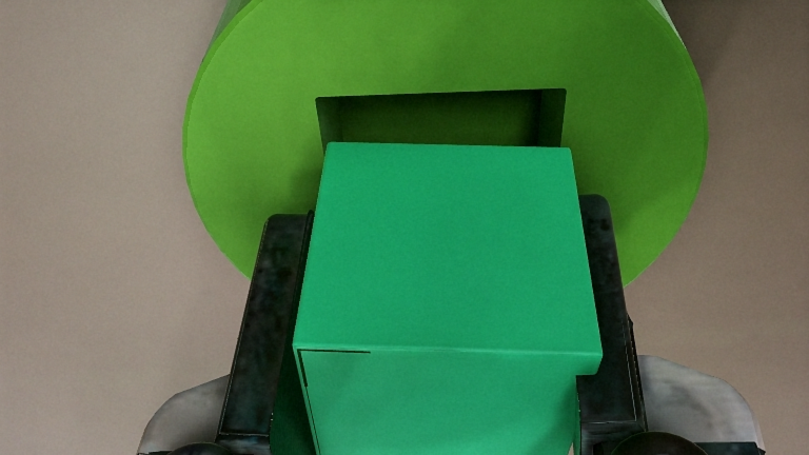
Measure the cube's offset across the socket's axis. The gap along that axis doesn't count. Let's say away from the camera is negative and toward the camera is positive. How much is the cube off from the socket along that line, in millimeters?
-5.0 mm
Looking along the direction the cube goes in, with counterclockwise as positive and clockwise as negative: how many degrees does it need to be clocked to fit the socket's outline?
3°
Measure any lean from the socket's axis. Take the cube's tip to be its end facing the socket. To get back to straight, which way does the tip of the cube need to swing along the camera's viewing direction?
Away from the camera
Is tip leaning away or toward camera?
toward
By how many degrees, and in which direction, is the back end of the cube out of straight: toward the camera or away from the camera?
5°, away from the camera
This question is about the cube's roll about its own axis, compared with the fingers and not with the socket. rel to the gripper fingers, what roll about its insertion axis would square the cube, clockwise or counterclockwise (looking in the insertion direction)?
counterclockwise
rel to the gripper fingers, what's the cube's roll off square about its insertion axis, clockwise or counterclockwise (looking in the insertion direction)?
clockwise
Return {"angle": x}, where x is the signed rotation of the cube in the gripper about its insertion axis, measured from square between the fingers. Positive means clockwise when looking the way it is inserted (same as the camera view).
{"angle": 9}
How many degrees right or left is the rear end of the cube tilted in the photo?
2° left.
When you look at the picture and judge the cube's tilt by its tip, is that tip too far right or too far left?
The tip is too far right.
